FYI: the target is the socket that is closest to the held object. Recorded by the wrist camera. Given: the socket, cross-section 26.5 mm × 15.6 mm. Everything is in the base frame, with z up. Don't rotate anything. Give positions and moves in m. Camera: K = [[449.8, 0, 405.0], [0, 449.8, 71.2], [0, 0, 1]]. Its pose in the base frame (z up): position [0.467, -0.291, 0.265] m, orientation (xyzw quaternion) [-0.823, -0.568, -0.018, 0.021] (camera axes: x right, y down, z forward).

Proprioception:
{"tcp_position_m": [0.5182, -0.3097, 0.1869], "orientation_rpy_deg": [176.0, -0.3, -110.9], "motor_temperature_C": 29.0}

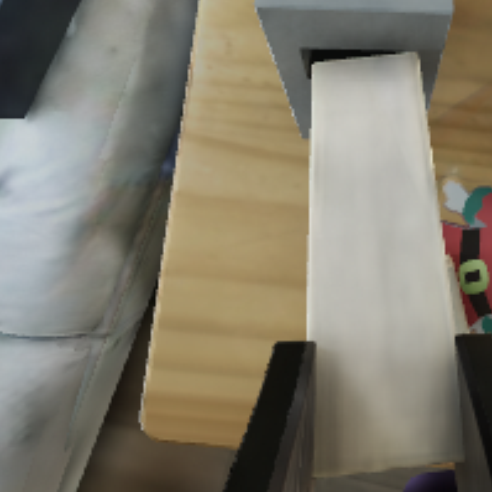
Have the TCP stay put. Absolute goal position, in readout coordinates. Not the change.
[0.5182, -0.3097, 0.1869]
